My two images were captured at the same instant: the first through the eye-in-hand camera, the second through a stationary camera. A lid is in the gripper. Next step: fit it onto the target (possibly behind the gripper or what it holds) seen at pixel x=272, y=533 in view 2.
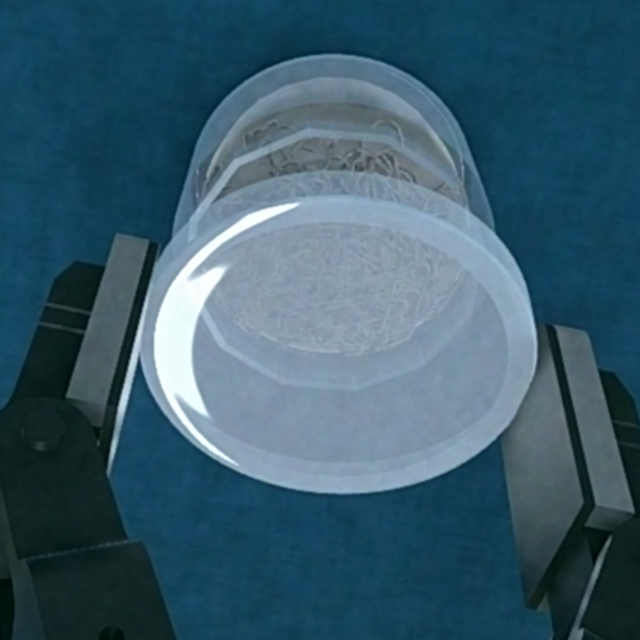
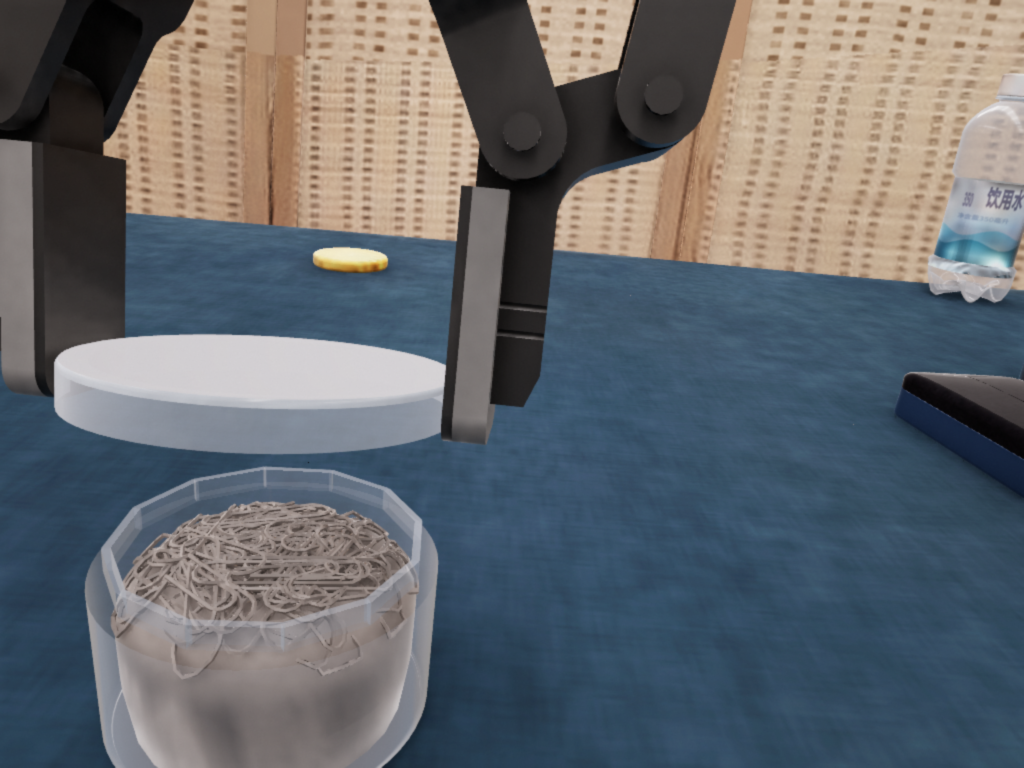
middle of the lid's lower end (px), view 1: (335, 330)
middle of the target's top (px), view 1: (332, 267)
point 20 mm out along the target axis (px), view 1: (334, 326)
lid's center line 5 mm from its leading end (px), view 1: (334, 352)
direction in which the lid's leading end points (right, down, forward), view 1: [0.08, -0.56, 0.82]
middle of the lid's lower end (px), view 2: (269, 403)
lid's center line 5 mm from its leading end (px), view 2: (270, 373)
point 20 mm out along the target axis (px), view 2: (271, 428)
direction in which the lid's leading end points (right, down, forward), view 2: [-0.09, 0.98, 0.17]
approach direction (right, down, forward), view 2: [-0.09, 0.94, 0.33]
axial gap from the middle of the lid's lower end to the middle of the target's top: 25.6 mm
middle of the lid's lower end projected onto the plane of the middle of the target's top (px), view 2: (270, 541)
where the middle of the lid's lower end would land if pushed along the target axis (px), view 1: (332, 254)

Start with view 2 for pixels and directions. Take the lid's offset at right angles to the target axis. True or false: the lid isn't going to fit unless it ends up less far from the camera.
False

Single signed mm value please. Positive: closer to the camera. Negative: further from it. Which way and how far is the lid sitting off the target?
2.6

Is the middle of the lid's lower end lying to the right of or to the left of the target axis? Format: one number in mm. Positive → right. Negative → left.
-0.3

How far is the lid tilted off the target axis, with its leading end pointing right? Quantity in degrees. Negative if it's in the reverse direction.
-3

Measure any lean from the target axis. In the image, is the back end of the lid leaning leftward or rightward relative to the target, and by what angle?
Rightward, 3°

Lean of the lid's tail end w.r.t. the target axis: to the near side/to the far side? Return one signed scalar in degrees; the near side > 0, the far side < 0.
-9
